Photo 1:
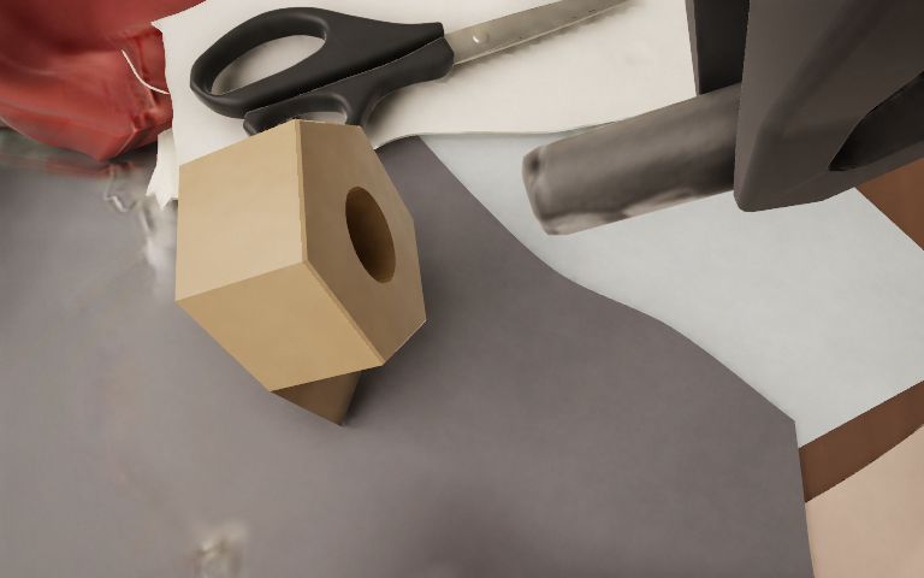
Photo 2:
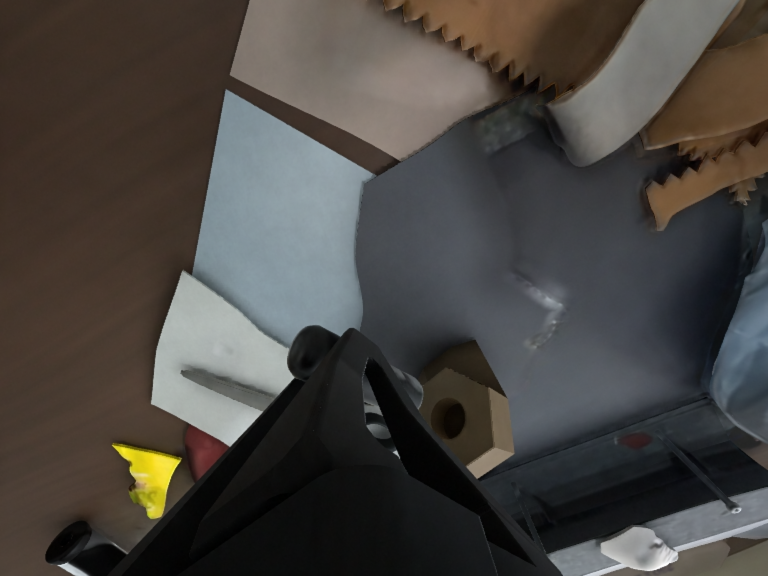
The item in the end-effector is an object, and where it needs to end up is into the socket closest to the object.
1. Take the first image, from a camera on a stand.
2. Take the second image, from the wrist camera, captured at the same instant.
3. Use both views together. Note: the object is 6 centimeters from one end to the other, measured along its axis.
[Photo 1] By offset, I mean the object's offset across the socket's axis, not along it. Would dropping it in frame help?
No
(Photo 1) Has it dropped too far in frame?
Yes
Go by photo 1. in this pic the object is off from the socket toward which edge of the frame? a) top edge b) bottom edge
b
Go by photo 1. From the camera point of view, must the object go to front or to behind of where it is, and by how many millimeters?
To front, 2.2 mm
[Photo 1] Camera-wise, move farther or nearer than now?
Nearer
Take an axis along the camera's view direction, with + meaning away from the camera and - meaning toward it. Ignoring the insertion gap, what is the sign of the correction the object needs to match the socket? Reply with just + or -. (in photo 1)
-
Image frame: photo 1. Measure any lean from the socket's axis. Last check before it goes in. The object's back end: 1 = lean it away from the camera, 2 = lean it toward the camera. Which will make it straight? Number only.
2
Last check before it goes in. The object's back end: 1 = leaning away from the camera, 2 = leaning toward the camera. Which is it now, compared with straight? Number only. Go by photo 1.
1
